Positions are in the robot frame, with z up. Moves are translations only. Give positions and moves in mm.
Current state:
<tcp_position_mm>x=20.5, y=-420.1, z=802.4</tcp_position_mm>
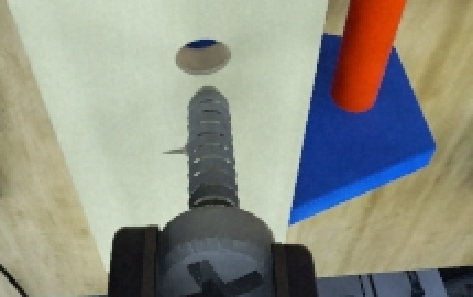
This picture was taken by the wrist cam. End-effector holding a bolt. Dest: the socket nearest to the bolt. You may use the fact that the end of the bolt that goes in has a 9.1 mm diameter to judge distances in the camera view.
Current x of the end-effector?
20.5 mm
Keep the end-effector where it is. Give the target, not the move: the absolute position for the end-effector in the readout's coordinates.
x=20.5, y=-420.1, z=802.4
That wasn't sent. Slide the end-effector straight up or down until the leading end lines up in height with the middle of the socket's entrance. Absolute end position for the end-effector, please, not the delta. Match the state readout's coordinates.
x=20.5, y=-420.1, z=791.1
